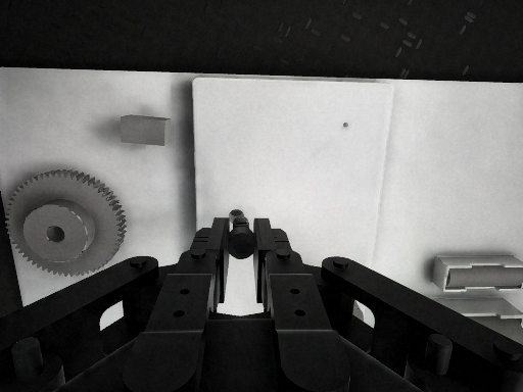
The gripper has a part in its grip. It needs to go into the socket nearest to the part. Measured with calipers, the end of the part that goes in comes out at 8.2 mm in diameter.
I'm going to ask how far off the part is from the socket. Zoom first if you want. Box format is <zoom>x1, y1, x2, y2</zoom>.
<zoom>190, 170, 300, 280</zoom>
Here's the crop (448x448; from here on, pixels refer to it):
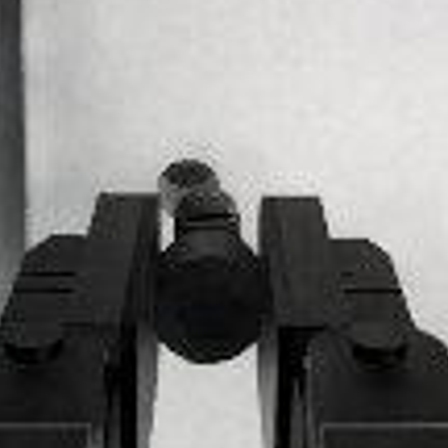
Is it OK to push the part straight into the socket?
No. Move the part 2.6 mm left and 3.3 mm away from the camera. Then push it straight in.
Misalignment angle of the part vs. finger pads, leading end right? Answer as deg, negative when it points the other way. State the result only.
-1
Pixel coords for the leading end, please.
(207, 217)
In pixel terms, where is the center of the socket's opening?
(187, 191)
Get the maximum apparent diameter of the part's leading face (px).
65
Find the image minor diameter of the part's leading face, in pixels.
61
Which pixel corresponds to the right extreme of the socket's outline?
(219, 190)
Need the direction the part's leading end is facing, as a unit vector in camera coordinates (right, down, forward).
[-0.06, -0.28, 0.96]
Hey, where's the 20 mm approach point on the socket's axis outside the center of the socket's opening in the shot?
(187, 246)
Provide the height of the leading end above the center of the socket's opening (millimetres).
18.5
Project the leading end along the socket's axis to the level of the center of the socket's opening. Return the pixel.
(206, 168)
